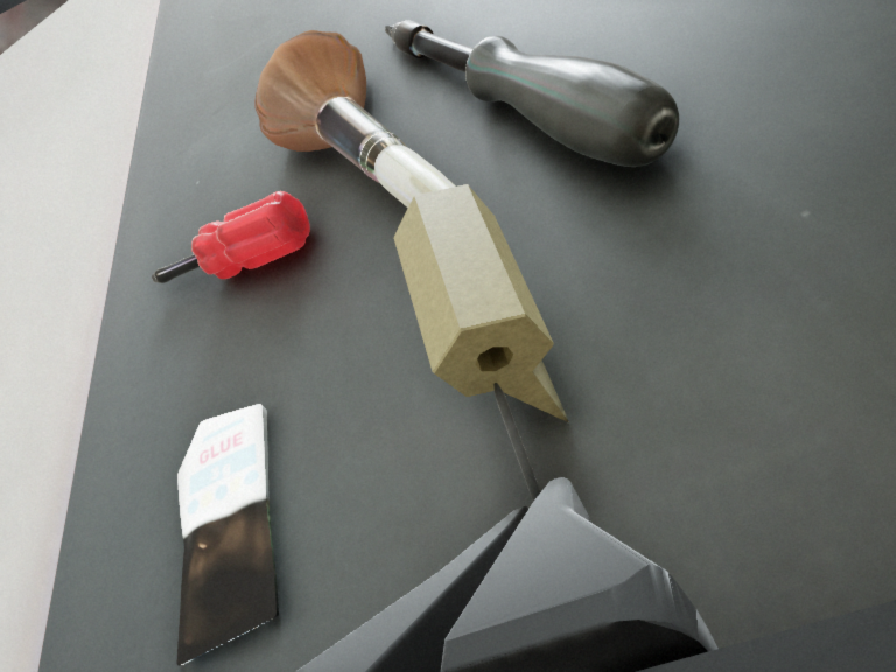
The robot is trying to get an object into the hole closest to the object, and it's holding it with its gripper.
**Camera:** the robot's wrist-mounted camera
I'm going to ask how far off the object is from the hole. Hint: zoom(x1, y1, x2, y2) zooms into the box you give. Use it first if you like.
zoom(380, 320, 590, 530)
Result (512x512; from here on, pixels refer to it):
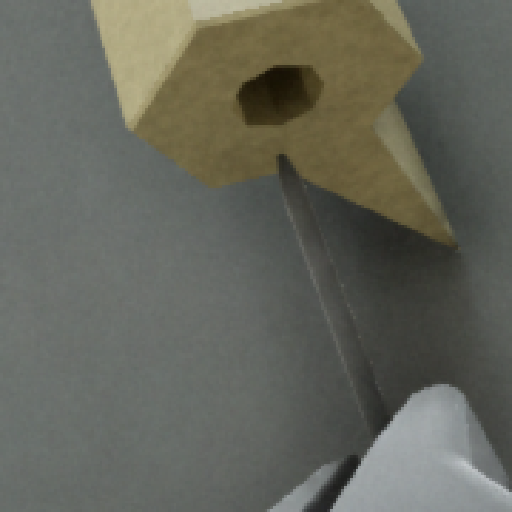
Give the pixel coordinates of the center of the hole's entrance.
(278, 96)
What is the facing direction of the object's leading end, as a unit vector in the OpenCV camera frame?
[-0.29, -0.86, 0.43]
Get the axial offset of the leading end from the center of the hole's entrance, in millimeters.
2
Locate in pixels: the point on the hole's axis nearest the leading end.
(286, 117)
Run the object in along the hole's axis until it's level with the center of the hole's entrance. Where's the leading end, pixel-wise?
(272, 133)
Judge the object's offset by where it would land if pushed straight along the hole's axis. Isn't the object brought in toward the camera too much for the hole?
No
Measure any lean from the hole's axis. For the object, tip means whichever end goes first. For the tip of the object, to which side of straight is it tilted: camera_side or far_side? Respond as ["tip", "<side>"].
["tip", "camera_side"]
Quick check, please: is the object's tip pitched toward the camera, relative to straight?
Yes
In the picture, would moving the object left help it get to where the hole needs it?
No
